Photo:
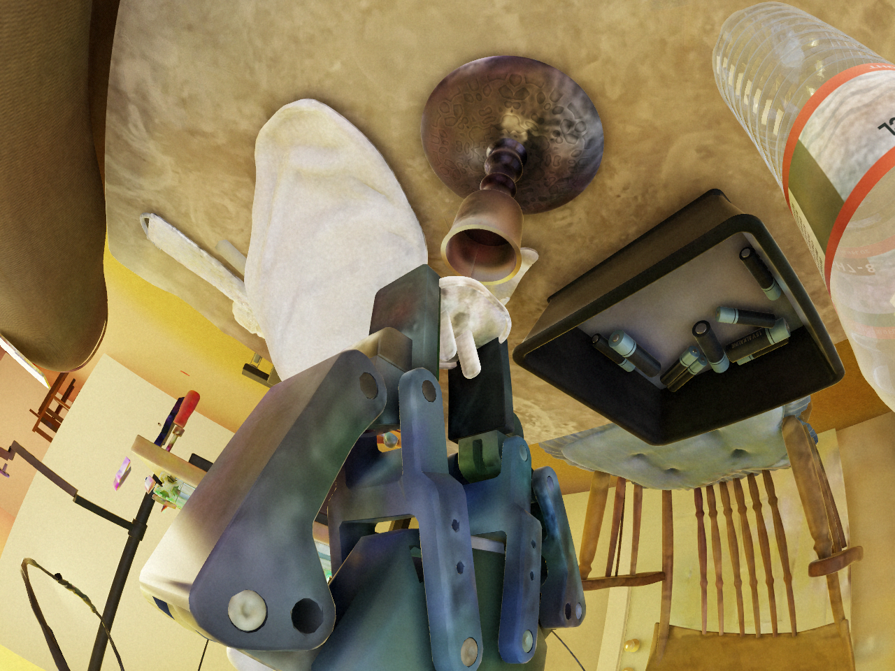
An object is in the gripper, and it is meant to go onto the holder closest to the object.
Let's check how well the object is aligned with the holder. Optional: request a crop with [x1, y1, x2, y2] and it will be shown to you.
[350, 180, 560, 390]
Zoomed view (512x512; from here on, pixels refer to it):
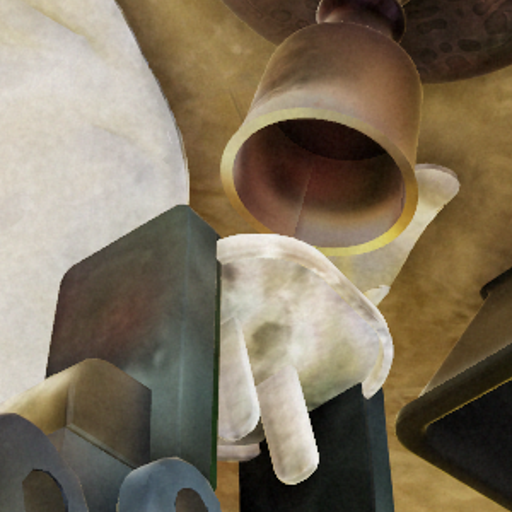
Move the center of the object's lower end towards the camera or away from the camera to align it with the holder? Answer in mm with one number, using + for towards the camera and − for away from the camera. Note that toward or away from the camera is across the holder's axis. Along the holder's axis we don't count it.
5.1
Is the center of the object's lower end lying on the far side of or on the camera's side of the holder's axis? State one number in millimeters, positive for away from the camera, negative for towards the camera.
5.1
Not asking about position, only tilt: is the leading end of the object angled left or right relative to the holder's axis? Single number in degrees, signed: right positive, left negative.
-21
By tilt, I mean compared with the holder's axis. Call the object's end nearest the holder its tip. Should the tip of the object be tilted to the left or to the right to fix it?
The tip should be tilted to the right.
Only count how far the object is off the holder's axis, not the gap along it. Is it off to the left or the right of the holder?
left
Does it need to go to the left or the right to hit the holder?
right
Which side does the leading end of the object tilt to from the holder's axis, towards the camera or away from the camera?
away
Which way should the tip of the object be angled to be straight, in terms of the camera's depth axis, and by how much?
Toward the camera, 11°
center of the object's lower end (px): [245, 348]
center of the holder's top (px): [318, 186]
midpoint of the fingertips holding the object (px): [231, 328]
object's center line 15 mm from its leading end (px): [265, 432]
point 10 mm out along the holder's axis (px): [305, 233]
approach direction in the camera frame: [0.23, -0.78, 0.58]
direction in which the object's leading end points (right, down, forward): [-0.16, -0.72, 0.67]
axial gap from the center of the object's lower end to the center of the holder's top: 28.5 mm
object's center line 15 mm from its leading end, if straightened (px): [218, 439]
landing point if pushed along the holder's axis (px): [288, 203]
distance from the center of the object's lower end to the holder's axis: 6.3 mm
